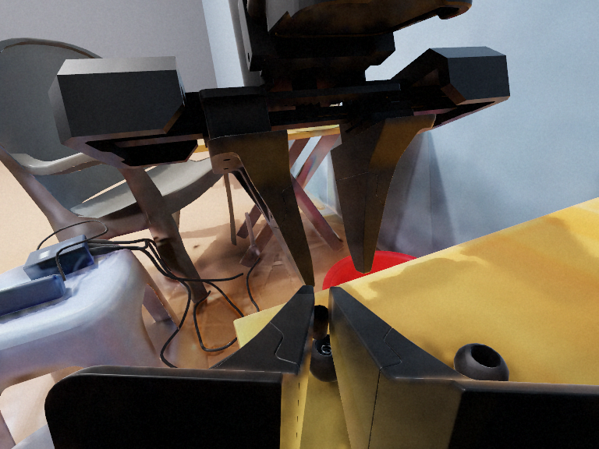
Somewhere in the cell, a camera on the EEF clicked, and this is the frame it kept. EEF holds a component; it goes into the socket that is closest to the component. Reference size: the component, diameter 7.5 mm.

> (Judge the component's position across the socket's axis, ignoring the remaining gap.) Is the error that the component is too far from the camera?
Yes

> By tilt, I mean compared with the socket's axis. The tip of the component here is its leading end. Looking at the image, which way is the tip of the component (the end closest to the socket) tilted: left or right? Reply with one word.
left

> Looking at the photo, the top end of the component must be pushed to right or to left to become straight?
left

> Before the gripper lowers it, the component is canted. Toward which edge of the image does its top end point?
Right

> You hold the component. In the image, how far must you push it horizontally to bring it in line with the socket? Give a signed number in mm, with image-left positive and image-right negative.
-4 mm

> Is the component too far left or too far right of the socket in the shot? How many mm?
Left, 4 mm

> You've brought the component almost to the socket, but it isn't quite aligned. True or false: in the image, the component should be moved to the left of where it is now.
False

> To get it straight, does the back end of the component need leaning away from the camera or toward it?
Away from the camera

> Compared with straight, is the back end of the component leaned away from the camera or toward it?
Toward the camera
